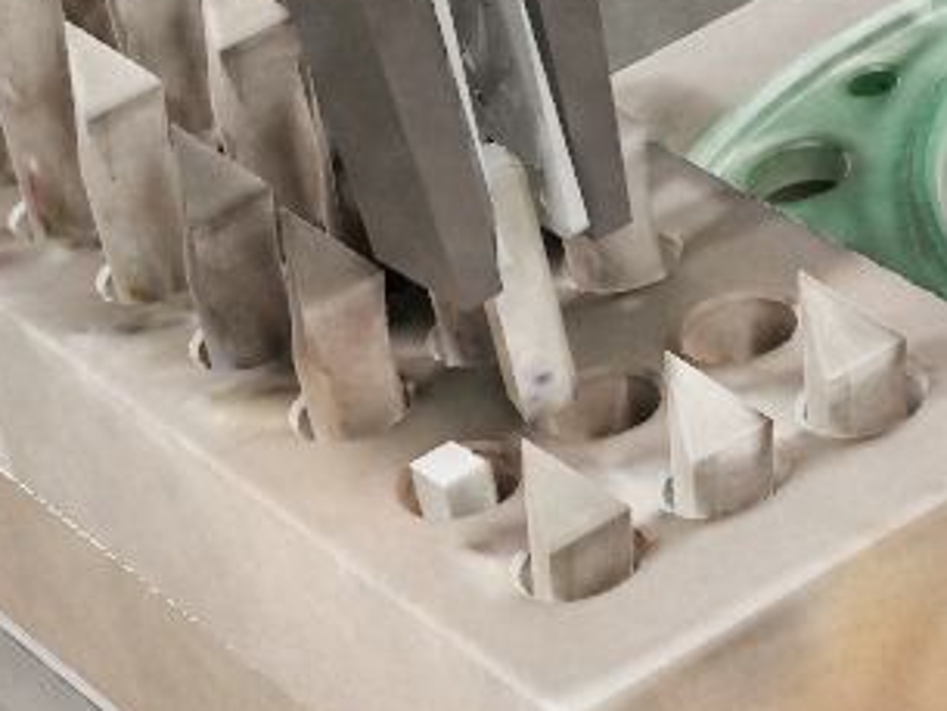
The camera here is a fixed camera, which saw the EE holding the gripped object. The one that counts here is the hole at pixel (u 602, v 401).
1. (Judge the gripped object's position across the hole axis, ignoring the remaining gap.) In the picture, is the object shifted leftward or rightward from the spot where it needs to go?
It's shifted leftward.
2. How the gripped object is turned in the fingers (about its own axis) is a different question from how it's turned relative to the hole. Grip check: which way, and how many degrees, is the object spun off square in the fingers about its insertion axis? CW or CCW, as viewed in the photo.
CW 16°
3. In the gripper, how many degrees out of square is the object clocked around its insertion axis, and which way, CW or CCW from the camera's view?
16° CW
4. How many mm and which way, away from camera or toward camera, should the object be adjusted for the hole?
3.2 mm away from the camera.
